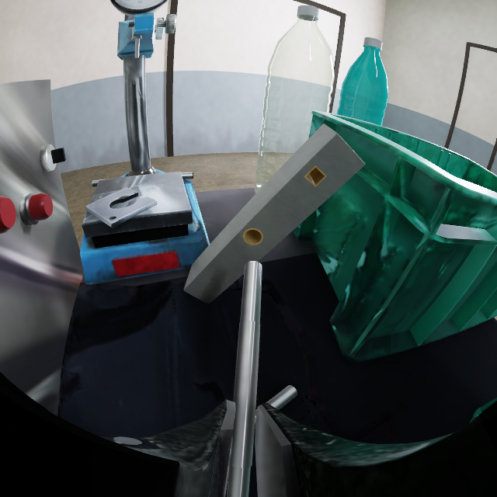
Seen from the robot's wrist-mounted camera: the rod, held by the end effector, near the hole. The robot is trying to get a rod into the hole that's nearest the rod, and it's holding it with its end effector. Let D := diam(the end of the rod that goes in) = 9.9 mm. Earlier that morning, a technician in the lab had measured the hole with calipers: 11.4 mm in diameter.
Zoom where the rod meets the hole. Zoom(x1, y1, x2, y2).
zoom(160, 160, 310, 310)
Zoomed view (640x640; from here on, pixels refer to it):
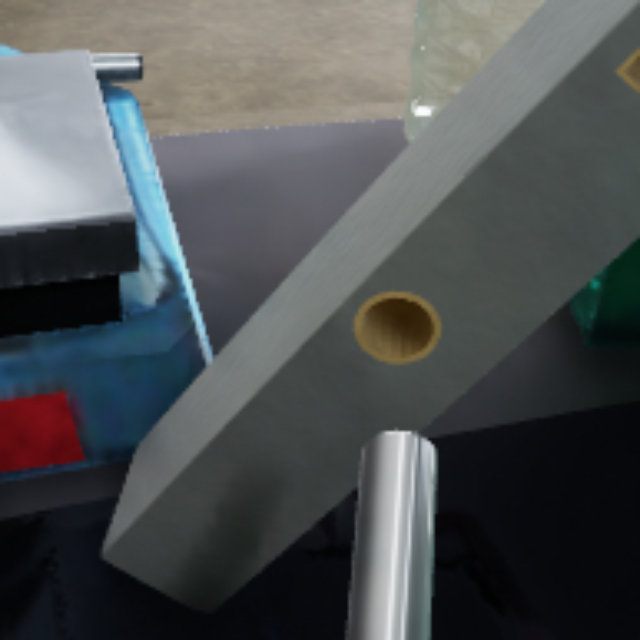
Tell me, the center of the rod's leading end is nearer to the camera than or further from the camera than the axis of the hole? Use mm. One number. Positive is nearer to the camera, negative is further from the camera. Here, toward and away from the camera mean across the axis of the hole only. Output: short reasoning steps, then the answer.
Leading end at (399, 447), hole at (397, 328)
Gap along the axis ≈ 30.9 mm
Pushed straight in, it lands at (408, 316)
Its miss has a component of 12.7 px nearer to the camera
Scale that way ≈ 5.26 px/mm
Offset = 12.7 / 5.26 = 2.4 mm
=> 2.4
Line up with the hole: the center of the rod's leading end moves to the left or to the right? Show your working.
Leading end at (399, 447), hole at (397, 328)
Gap along the axis ≈ 30.9 mm
Pushed straight in, it lands at (408, 316)
Its miss has a component of 10.7 px to the right
Scale that way ≈ 6.39 px/mm
Offset = 10.7 / 6.39 = 1.7 mm
=> Left
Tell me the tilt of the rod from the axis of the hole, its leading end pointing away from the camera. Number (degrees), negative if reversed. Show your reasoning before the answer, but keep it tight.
If it were straight, the rod would be seen about 41° from end-on
It's seen about 58° from end-on
Its tail end leans 58 - 41 = 17° further from the camera, so its leading end points nearer to the camera
=> -17
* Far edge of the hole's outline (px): (395, 357)
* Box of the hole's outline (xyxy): [361, 298, 433, 357]
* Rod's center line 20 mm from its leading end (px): (391, 585)
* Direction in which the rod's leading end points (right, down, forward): [0.06, -0.81, 0.59]
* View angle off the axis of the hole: 35 degrees
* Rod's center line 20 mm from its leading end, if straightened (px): (391, 559)
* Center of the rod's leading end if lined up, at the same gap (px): (386, 460)
